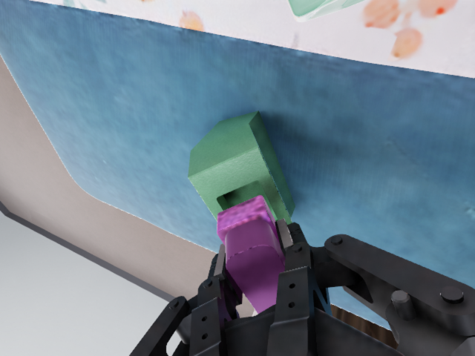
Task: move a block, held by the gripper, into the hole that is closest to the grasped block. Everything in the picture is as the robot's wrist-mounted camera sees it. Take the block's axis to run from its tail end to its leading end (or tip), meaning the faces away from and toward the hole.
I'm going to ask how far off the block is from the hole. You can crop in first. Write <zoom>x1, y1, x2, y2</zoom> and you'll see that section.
<zoom>160, 150, 360, 350</zoom>
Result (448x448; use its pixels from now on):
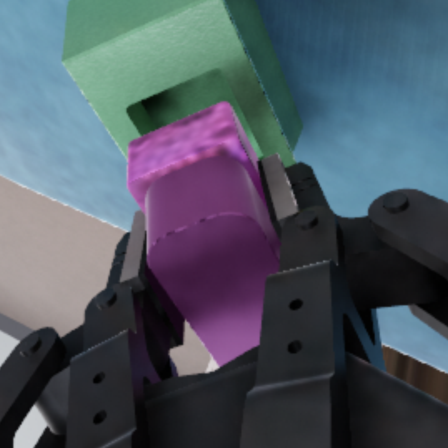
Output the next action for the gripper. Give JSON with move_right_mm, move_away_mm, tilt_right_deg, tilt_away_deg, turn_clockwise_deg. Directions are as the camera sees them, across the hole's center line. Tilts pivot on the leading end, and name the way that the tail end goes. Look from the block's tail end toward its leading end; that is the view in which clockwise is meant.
{"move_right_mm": -0.1, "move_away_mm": 6.3, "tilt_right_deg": 2, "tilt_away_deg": 5, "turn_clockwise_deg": 1}
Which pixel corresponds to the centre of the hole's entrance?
(208, 155)
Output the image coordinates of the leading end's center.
(219, 197)
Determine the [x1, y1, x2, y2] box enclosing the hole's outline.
[123, 66, 282, 229]
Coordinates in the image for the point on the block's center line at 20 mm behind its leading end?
(228, 245)
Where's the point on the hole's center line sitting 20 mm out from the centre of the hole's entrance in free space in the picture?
(218, 195)
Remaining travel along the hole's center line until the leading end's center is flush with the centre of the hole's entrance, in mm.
28 mm
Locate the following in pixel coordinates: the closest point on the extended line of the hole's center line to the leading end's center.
(222, 211)
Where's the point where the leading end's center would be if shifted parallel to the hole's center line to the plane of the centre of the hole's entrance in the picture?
(205, 141)
